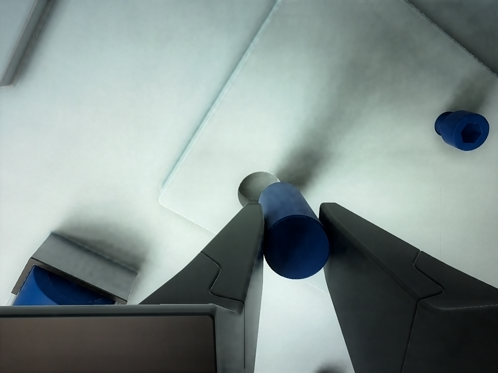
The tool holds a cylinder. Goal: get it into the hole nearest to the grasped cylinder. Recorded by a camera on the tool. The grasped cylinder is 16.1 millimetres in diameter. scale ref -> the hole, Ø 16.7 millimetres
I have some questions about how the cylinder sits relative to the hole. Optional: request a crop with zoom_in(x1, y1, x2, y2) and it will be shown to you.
zoom_in(180, 140, 380, 340)
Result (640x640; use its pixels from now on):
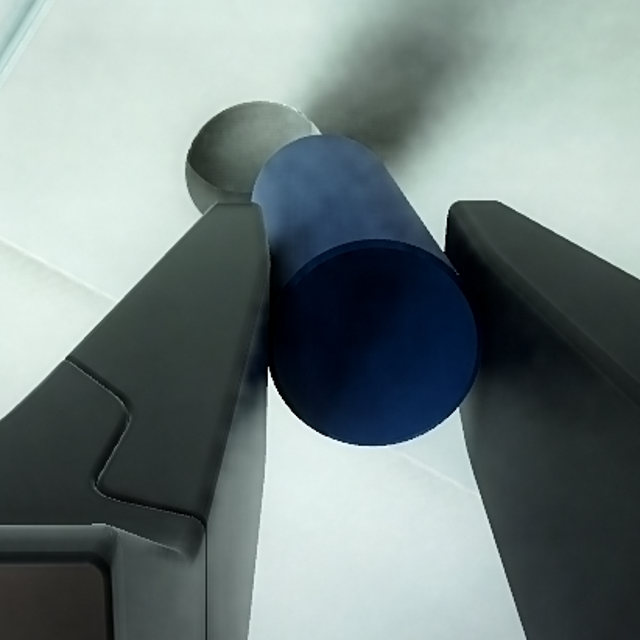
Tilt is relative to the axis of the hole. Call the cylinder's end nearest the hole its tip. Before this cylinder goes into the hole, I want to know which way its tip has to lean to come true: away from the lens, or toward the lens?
Toward the lens
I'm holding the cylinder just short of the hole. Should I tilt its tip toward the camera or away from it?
Toward the camera.
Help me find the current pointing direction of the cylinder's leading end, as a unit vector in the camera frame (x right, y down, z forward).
[0.00, -0.17, 0.99]
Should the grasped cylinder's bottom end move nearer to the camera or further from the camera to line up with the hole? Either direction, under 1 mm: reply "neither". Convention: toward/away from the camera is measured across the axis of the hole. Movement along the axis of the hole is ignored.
Nearer
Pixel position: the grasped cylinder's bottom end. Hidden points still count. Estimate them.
(323, 204)
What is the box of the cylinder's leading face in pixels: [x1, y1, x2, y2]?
[251, 133, 394, 273]
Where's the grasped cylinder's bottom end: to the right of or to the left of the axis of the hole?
Right
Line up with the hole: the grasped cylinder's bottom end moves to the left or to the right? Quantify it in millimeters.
6 mm left
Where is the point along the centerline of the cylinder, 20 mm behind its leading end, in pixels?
(339, 248)
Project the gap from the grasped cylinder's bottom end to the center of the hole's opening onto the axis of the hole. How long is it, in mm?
8 mm
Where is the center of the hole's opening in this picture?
(257, 170)
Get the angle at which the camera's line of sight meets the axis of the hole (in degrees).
22
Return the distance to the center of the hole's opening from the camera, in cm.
14.9 cm
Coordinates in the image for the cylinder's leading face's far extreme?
(346, 269)
